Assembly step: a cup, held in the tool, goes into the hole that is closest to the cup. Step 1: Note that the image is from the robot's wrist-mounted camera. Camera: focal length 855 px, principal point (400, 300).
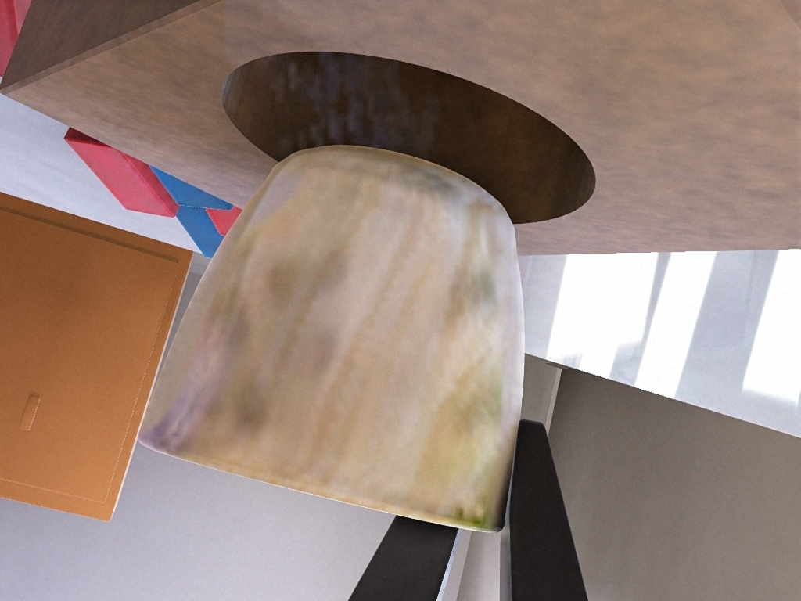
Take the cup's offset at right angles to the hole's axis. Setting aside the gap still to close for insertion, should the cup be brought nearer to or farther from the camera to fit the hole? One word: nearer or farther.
nearer
